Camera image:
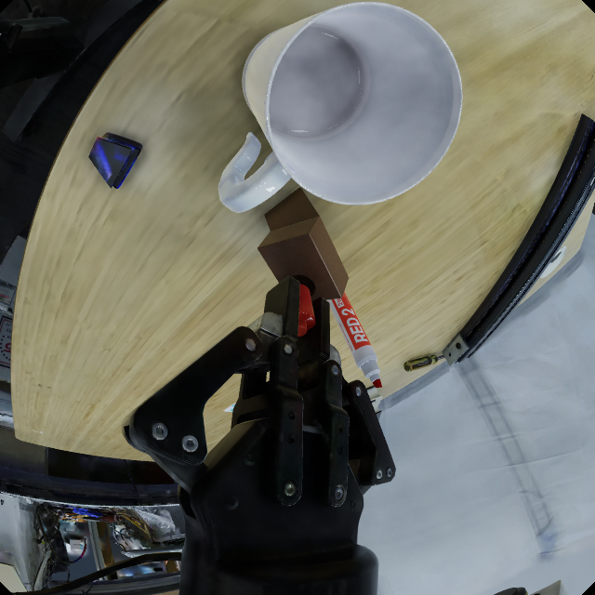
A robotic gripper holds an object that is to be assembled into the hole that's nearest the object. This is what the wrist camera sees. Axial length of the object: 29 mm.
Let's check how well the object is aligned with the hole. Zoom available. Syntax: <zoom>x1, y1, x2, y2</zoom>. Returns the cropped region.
<zoom>220, 220, 330, 330</zoom>
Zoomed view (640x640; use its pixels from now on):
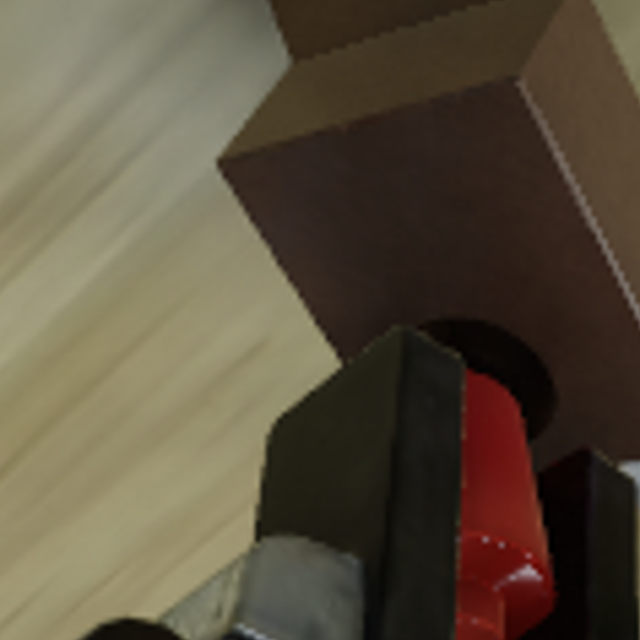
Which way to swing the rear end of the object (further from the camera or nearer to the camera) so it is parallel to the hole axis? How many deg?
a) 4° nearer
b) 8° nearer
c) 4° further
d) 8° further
d
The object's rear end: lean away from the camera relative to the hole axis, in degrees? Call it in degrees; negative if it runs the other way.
-8
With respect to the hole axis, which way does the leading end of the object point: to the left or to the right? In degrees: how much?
left, 20°
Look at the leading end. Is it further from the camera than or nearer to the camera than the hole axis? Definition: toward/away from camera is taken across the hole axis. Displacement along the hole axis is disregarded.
nearer
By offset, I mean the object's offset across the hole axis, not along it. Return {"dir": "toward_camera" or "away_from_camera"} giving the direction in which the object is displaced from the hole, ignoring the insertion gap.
{"dir": "toward_camera"}
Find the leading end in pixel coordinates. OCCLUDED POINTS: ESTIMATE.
(445, 424)
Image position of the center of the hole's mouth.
(476, 384)
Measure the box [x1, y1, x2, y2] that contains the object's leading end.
[367, 365, 522, 478]
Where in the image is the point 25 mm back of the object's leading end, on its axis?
(454, 619)
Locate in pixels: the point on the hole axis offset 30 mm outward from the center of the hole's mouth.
(370, 595)
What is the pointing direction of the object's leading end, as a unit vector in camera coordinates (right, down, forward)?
[-0.04, -0.70, 0.71]
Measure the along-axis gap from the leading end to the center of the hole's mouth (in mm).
9.1 mm
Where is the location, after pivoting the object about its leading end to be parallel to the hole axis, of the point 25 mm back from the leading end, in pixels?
(351, 609)
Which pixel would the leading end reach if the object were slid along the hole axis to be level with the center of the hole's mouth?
(474, 365)
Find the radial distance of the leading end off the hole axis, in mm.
2.6 mm
